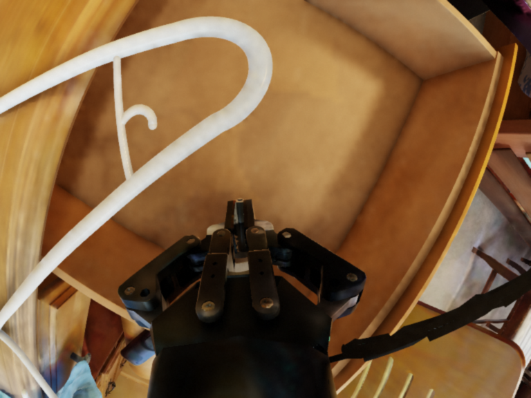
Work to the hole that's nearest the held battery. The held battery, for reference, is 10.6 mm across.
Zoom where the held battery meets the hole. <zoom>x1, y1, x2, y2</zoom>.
<zoom>190, 190, 290, 290</zoom>
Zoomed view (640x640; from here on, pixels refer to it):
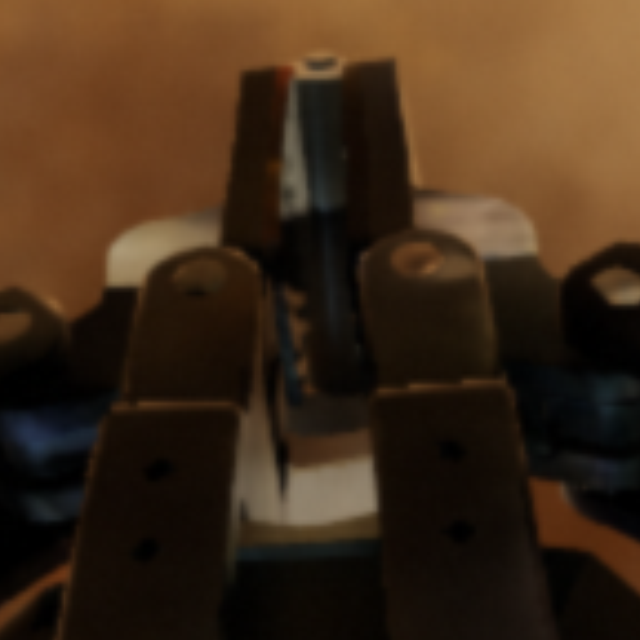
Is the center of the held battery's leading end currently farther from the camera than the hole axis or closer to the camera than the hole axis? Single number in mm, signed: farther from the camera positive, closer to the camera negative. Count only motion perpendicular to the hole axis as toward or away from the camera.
+2.1
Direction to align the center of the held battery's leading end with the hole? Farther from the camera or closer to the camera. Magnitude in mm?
Closer, 2.1 mm
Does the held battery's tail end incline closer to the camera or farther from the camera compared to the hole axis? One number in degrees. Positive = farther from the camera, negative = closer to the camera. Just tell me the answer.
-6
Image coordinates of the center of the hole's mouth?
[329, 412]
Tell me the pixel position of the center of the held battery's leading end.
[348, 383]
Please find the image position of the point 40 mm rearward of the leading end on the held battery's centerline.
[323, 88]
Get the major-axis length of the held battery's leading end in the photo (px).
82 px
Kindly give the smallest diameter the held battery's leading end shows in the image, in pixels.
37 px
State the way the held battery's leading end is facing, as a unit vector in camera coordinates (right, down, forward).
[0.05, 0.96, 0.29]
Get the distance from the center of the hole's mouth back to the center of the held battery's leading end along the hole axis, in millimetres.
3.0 mm
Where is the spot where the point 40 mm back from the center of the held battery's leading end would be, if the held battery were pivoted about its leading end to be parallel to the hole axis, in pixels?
[323, 79]
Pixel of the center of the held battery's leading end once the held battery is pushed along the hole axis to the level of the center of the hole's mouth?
[350, 404]
